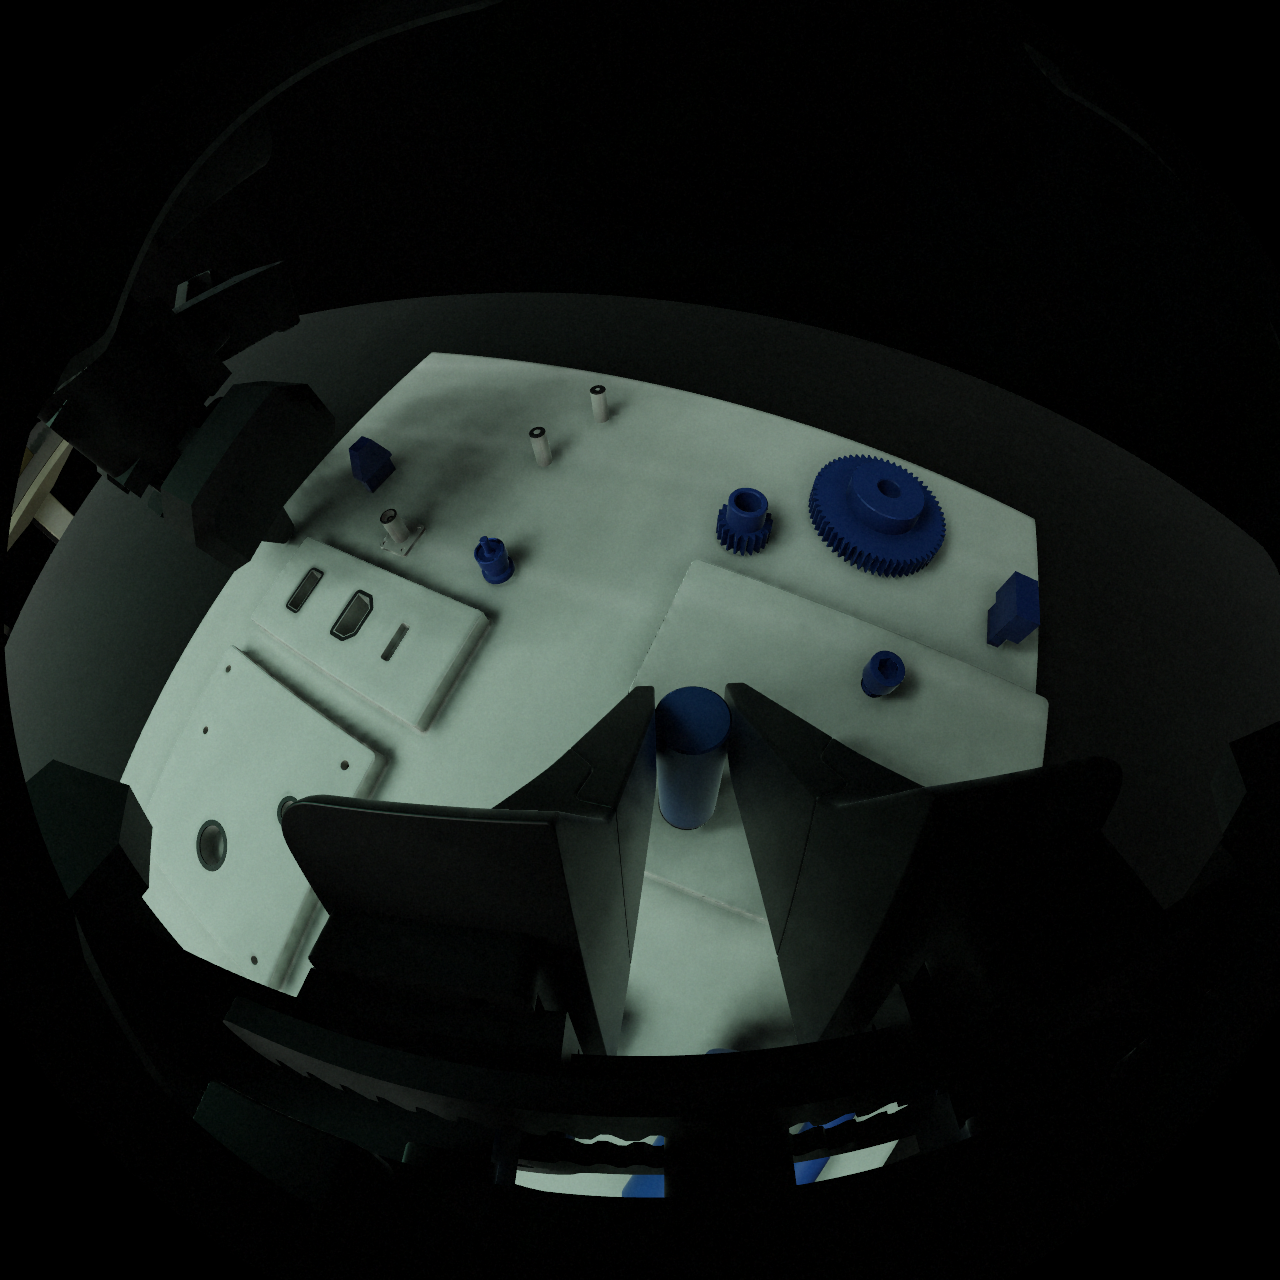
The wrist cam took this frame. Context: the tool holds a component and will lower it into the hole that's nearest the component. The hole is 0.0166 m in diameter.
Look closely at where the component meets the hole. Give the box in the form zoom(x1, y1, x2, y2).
zoom(590, 680, 800, 890)
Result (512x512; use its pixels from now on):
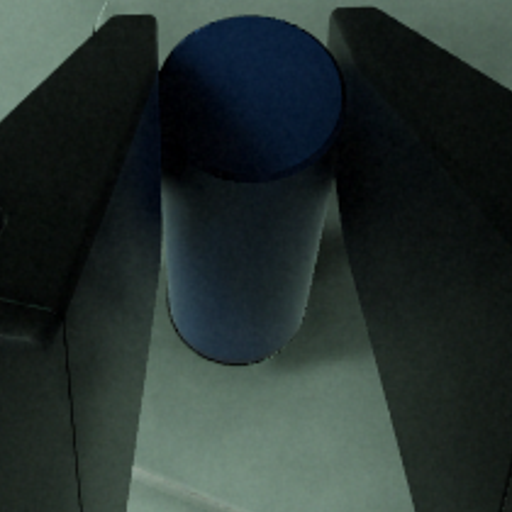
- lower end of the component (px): (237, 300)
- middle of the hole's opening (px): (237, 296)
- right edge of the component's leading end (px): (305, 298)
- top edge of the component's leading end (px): (235, 238)
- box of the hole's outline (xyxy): [168, 230, 306, 365]
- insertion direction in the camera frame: [0.05, 0.44, 0.90]
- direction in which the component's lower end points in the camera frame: [0.06, 0.62, 0.78]
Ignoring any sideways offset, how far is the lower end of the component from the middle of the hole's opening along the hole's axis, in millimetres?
Can't tell exactly from nearly end-on: probably 0 to 16 mm. A look from the side would help.
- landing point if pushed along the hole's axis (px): (235, 308)
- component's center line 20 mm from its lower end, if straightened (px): (244, 273)
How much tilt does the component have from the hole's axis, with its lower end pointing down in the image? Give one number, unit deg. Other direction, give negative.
12
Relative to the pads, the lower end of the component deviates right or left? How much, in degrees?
1 degree right
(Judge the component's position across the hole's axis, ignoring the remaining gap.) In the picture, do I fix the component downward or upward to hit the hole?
Fix it upward in the picture.
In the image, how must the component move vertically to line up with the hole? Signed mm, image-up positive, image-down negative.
+1.5 mm
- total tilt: 12 degrees
